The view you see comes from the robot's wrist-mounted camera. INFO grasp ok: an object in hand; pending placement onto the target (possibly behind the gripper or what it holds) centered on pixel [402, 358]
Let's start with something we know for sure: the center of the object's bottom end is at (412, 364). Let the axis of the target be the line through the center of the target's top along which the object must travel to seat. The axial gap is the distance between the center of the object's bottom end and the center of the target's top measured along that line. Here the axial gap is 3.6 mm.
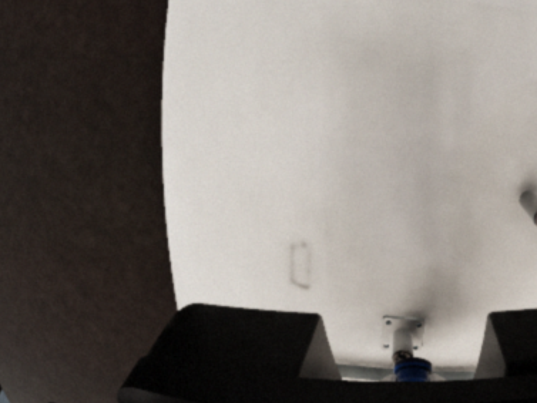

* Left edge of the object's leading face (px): (393, 364)
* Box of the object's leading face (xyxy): [393, 356, 431, 372]
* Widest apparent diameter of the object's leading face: 38 px
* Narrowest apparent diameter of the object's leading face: 16 px
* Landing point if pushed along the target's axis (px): (412, 358)
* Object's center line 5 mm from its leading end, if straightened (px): (413, 373)

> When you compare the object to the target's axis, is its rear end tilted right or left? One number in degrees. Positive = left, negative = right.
+2.0

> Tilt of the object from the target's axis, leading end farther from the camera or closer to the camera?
Closer

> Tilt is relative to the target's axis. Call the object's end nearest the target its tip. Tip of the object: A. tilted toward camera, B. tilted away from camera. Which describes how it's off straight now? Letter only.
A

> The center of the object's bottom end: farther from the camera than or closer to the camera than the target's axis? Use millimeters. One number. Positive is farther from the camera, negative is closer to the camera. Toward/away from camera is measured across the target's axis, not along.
+0.2
